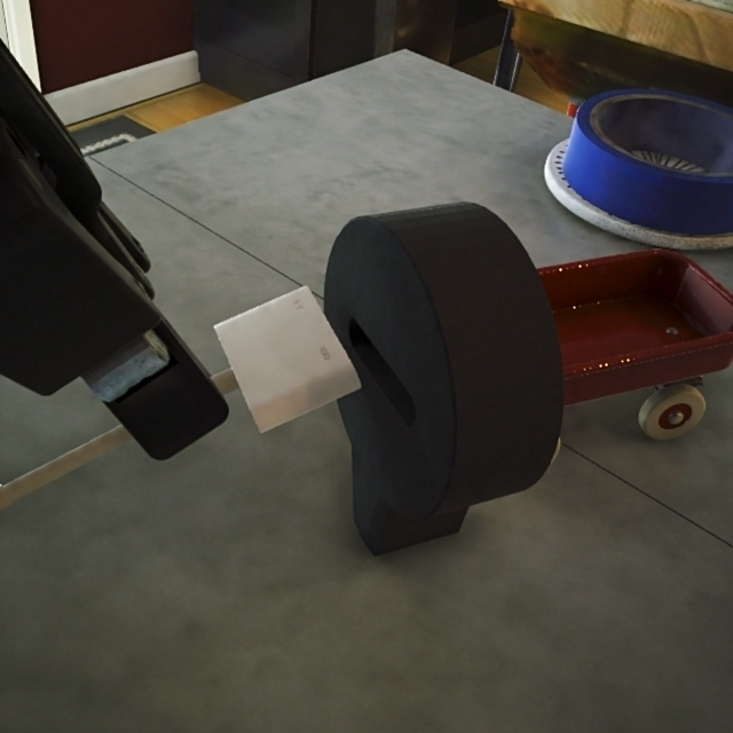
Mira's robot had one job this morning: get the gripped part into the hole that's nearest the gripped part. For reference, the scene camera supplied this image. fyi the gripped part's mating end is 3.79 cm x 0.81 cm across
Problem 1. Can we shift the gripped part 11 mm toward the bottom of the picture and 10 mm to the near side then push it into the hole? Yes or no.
No. Tilt the gripped part's rear end 13° toward the top of the picture and 15° to the near side, pivoting on its leading end. Roll it 2° counterclockwise, as seen from its rear end. Then make that move, and slide it straight in.

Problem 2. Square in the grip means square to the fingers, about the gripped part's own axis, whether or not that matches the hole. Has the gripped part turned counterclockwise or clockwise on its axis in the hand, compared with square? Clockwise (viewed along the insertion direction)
clockwise

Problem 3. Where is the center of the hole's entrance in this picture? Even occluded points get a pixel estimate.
(379, 369)

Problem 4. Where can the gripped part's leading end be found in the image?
(333, 334)

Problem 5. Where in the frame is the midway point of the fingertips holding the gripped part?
(187, 426)

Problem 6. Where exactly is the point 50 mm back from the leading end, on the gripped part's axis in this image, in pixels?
(144, 418)

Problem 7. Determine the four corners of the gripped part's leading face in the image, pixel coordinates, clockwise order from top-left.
(304, 280), (356, 370), (364, 393), (312, 302)

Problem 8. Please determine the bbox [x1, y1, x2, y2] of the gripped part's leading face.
[304, 280, 364, 393]

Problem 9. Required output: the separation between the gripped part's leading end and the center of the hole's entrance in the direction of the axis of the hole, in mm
6 mm

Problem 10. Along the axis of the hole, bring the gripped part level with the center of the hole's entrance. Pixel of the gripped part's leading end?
(356, 329)

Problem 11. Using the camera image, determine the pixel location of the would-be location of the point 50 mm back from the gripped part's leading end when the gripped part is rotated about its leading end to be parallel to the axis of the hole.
(130, 373)

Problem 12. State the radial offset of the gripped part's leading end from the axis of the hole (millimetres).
14 mm
